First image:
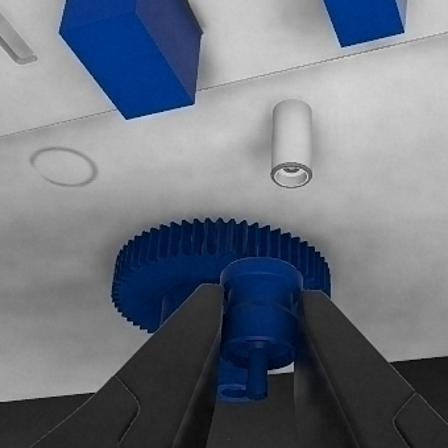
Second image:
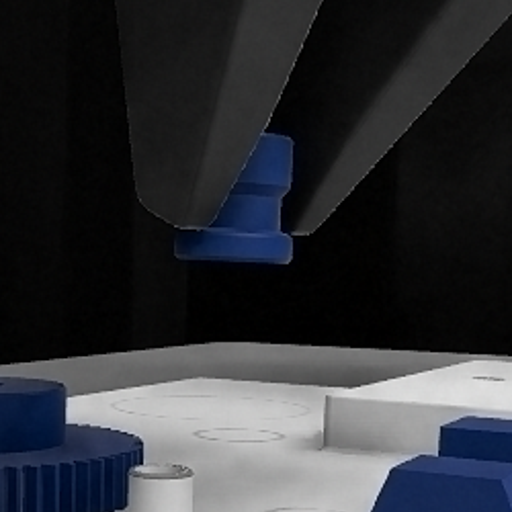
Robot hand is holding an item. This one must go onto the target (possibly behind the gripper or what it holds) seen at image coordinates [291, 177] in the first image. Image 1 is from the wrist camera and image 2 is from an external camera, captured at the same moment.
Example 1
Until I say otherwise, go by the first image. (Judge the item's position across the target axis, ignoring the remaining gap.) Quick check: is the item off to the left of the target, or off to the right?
It's off to the left.
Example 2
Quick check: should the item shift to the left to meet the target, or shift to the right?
It should shift to the right.
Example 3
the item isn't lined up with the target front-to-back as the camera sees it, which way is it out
forward, toward the camera
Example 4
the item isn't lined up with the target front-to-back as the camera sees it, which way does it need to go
back, away from the camera
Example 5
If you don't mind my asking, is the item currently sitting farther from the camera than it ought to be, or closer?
closer
